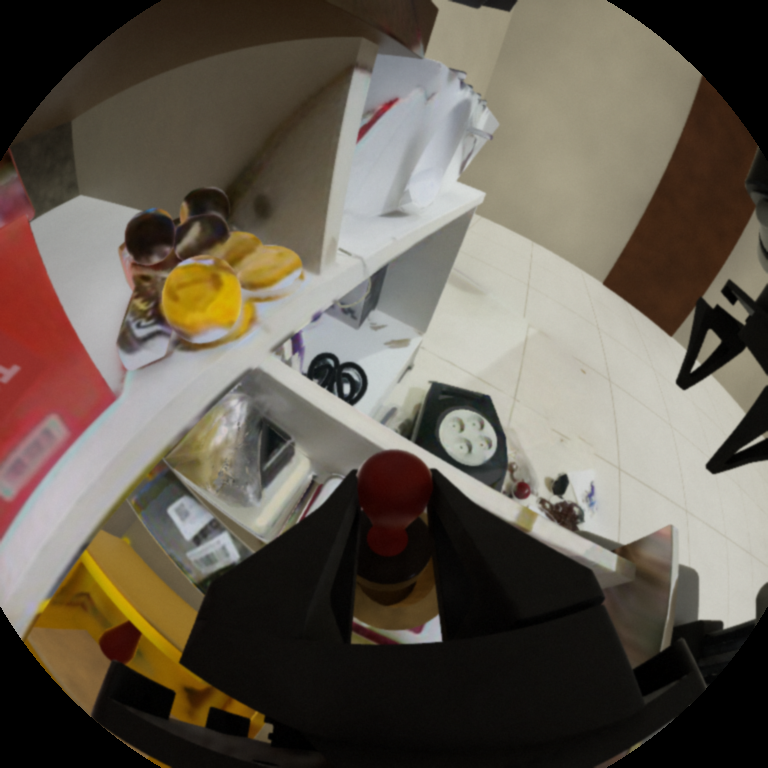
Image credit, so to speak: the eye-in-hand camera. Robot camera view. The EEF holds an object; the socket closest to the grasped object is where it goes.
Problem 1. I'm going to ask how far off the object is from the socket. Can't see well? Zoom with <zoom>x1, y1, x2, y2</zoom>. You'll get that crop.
<zoom>280, 420, 510, 650</zoom>
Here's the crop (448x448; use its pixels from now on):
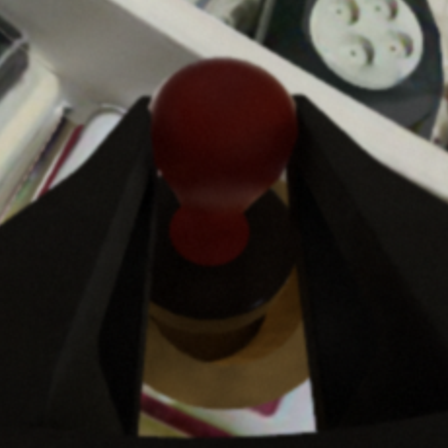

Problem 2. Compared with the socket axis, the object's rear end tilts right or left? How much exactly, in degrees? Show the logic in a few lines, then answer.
Leading end at (205, 257)
50 mm back along its center line: (218, 157)
If it were straight, that would be at (264, 217)
The difference has a component of 40.5 px left
At about 5.08 px/mm, that's 40.5 / 5.08 = 8.0 mm
Its rear end leans asin(8.0 / 50) = 9° that way, so its leading end points right
Final answer: Left, 9°

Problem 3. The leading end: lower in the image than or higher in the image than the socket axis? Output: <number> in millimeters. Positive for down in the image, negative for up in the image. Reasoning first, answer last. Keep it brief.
Leading end at (205, 257), socket at (229, 284)
Gap along the axis ≈ 8.9 mm
Pushed straight in, it lands at (198, 262)
Its miss has a component of 21.4 px up in the image
Scale that way ≈ 3.44 px/mm
Offset = 21.4 / 3.44 = 6.2 mm
Final answer: -6.2

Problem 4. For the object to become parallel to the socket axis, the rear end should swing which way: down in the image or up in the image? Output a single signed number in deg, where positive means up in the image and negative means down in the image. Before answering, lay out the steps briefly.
Leading end at (205, 257)
50 mm back along its center line: (218, 157)
If it were straight, that would be at (264, 217)
The difference has a component of 61.3 px up in the image
At about 4.93 px/mm, that's 61.3 / 4.93 = 12.4 mm
Its rear end leans asin(12.4 / 50) = 14° that way, so its leading end points down in the image
Final answer: -14

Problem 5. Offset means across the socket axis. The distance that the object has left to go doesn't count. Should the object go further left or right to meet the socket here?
right

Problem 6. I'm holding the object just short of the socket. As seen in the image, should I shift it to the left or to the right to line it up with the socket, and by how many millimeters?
To the right, 8.4 mm
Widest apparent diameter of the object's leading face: 169 px
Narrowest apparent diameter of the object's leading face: 147 px
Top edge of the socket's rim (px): (227, 205)
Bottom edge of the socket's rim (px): (230, 365)
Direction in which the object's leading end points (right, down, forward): [-0.05, 0.82, 0.58]
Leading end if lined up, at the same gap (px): (237, 280)
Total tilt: 17°
